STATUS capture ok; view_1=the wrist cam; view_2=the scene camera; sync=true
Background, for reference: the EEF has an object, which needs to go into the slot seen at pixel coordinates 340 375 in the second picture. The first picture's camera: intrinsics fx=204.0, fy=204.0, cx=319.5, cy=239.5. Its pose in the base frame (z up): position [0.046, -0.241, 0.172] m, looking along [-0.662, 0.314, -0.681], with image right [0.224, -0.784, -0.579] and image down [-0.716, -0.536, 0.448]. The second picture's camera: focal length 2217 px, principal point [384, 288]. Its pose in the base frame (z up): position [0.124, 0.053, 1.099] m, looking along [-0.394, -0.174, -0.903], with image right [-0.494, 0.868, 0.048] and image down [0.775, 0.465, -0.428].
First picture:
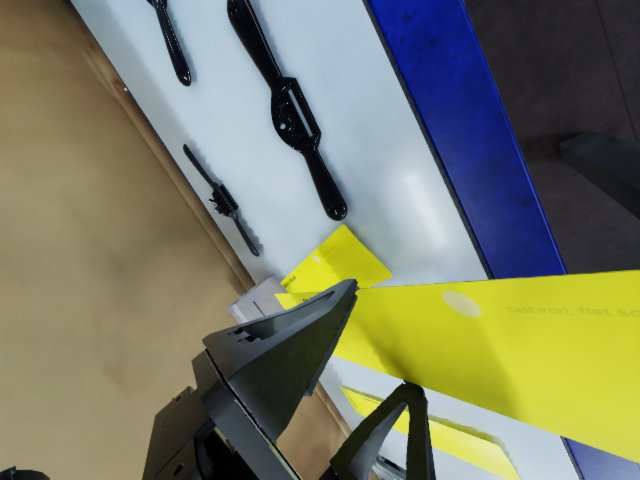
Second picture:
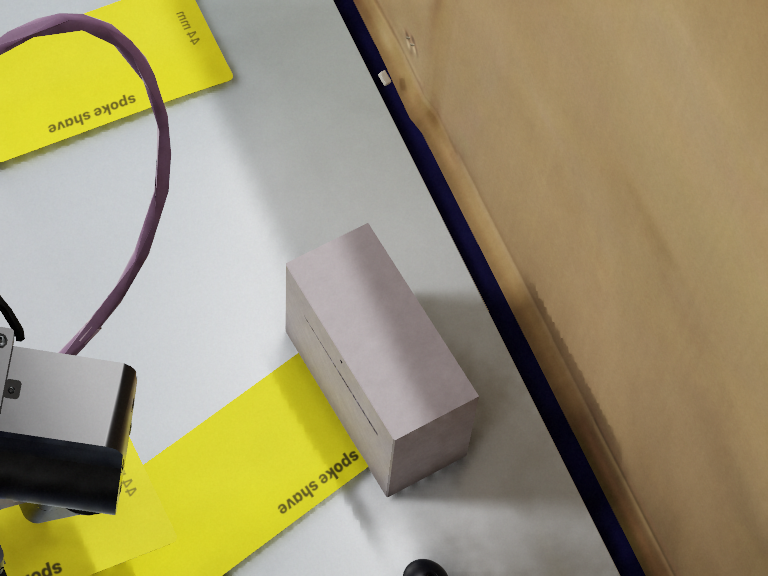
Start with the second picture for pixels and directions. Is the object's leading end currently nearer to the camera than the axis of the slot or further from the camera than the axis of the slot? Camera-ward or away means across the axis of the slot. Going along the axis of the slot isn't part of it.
Nearer
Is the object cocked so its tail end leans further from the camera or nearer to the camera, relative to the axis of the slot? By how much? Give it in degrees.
Nearer, 5 degrees
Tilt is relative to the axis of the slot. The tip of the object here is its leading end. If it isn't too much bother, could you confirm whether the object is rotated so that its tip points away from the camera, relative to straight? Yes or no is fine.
Yes
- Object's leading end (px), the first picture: [292, 320]
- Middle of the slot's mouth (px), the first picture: [268, 320]
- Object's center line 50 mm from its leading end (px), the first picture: [317, 325]
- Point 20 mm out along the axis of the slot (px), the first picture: [273, 319]
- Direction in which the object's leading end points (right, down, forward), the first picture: [-0.55, 0.24, 0.80]
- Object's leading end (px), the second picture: [147, 474]
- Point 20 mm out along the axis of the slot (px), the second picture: [306, 392]
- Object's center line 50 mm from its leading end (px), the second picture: [52, 512]
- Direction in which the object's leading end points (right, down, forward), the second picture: [0.88, -0.33, 0.34]
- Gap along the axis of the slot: 11.3 cm
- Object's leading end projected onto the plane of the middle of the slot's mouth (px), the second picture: [348, 372]
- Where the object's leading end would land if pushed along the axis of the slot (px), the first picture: [256, 325]
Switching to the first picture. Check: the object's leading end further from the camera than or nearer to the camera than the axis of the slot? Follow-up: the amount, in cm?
Nearer, 1.9 cm
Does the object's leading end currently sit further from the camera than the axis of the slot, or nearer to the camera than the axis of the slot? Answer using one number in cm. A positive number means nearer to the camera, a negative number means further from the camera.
1.9
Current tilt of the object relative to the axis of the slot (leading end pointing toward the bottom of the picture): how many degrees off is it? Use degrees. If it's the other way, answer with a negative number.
-7
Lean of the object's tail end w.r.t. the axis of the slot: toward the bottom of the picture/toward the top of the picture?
Down
